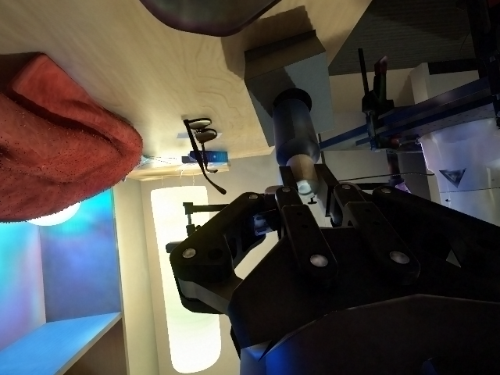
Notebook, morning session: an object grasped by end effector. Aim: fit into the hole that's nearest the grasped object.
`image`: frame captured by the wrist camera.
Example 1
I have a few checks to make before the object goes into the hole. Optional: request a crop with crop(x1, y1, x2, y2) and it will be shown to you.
crop(220, 60, 390, 230)
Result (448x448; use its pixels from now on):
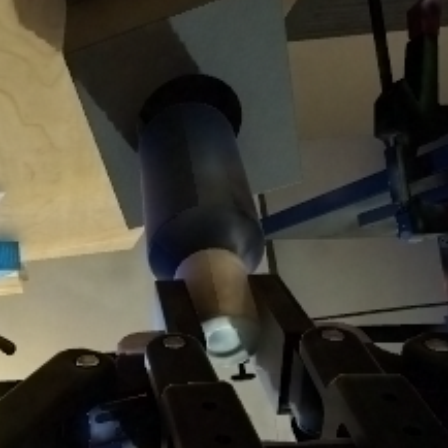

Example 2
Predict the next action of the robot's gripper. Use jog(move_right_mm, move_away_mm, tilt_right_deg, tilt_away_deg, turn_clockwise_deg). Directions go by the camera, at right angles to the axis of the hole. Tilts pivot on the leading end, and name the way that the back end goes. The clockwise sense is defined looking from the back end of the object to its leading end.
jog(2.8, -5.9, -1, 1, 0)
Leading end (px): (185, 144)
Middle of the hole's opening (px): (189, 124)
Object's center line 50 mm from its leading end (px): (202, 220)
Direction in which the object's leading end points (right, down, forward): [0.01, -0.71, 0.70]
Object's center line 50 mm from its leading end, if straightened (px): (200, 223)
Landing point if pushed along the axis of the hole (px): (184, 140)
